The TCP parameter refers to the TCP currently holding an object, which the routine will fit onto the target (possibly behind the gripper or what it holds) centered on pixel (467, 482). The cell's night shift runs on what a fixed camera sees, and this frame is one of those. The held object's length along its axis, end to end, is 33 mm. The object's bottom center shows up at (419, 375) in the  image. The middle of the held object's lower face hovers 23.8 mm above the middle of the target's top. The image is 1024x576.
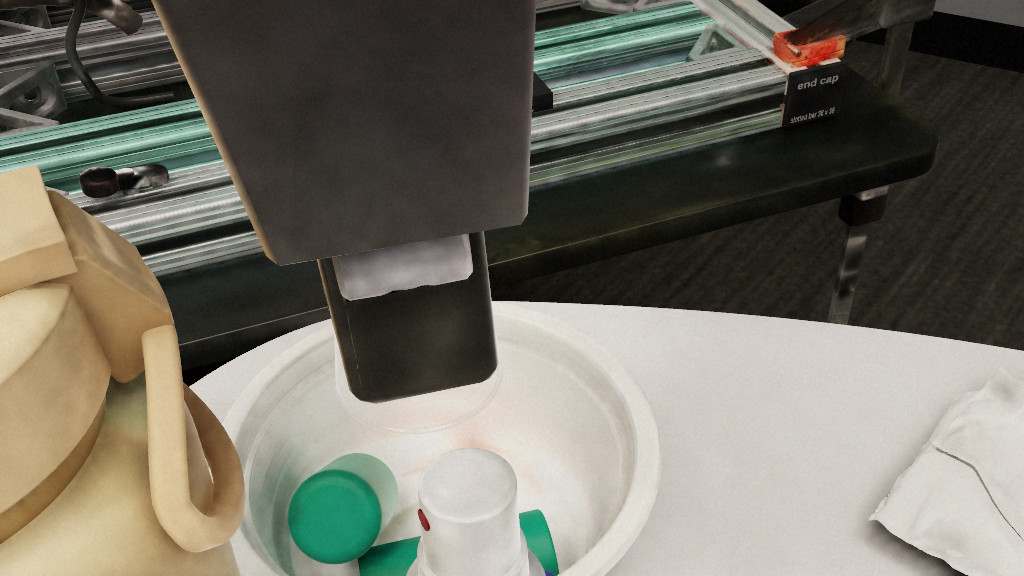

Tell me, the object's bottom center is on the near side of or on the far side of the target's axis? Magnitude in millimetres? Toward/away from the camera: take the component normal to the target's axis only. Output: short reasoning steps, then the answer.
Bottom at (419, 375), target at (467, 482)
Gap along the axis ≈ 23.8 mm
Pushed straight on, it lands at (430, 473)
Its miss has a component of 13.0 px to the far side
Scale that way ≈ 4.27 px/mm
Offset = 13.0 / 4.27 = 3.0 mm
Answer: 3.0 mm to the far side
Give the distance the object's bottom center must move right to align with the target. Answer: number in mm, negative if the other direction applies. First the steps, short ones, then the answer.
Bottom at (419, 375), target at (467, 482)
Gap along the axis ≈ 23.8 mm
Pushed straight on, it lands at (430, 473)
Its miss has a component of 35.7 px left
Scale that way ≈ 5.66 px/mm
Offset = 35.7 / 5.66 = 6.3 mm
Answer: 6.3
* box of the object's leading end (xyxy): [335, 322, 502, 435]
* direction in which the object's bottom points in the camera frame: [0.02, 0.79, 0.61]
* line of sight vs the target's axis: 41°
